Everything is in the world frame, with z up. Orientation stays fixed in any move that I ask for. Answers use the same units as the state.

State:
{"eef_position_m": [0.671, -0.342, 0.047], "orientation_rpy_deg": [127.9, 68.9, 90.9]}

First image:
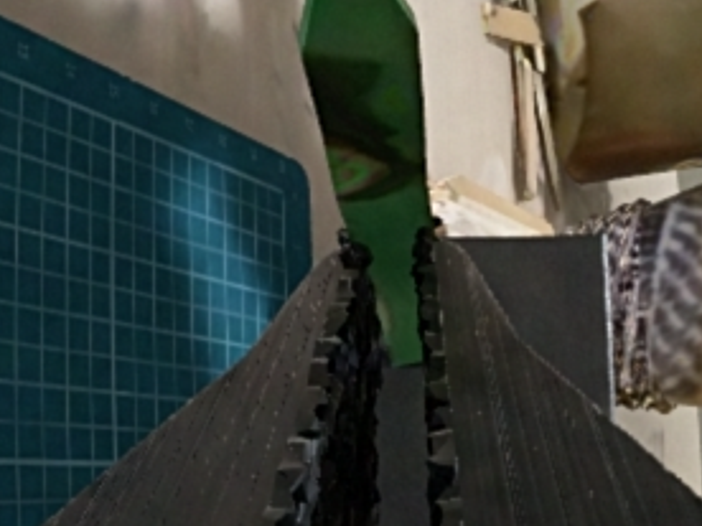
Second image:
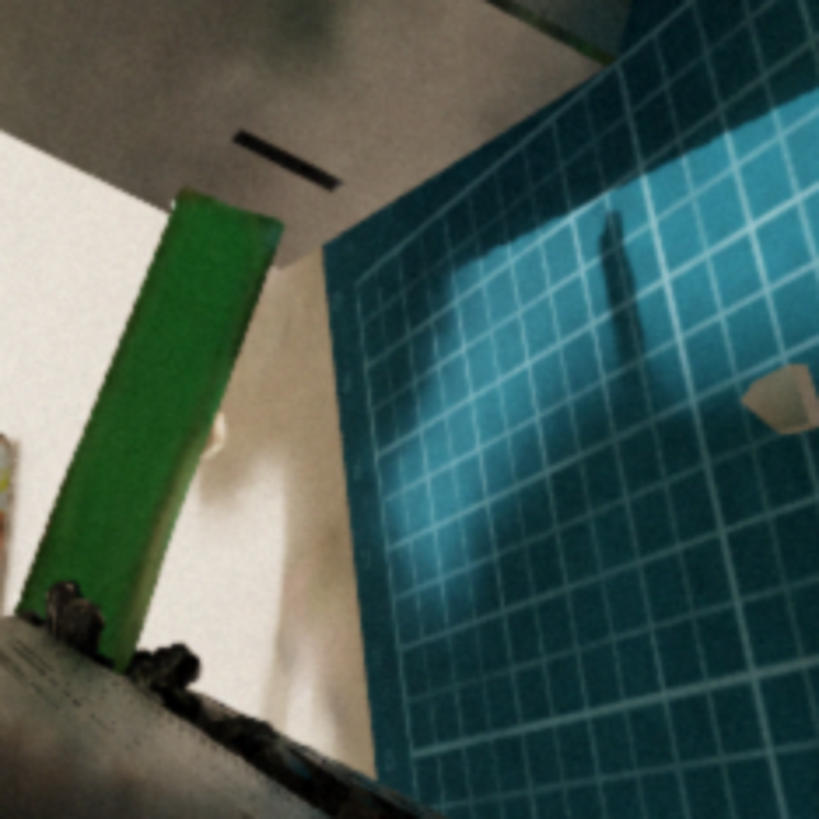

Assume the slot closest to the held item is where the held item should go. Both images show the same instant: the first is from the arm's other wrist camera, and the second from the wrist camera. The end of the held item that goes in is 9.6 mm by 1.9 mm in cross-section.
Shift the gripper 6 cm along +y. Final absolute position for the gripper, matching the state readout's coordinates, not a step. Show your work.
Now at [0.671, -0.342, 0.047]
Move by [0.000, 0.060, 0.000]
x: 0.671 + 0.000 = 0.671
y: -0.342 + 0.060 = -0.282
z: 0.047 + 0.000 = 0.047
So: [0.671, -0.282, 0.047]
